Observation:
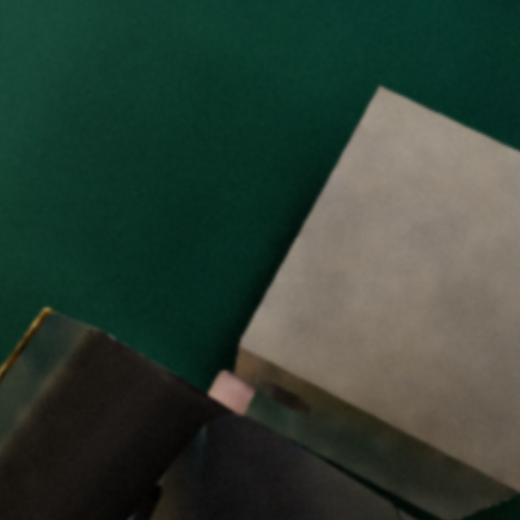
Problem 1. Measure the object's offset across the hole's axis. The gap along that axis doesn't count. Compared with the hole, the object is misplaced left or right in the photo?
Left

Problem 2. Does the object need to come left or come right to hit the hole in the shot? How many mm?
Right, 6.3 mm

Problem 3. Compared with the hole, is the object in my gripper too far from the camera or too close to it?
It's too close to the camera.

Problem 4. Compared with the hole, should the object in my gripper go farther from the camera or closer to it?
It should go farther from the camera.
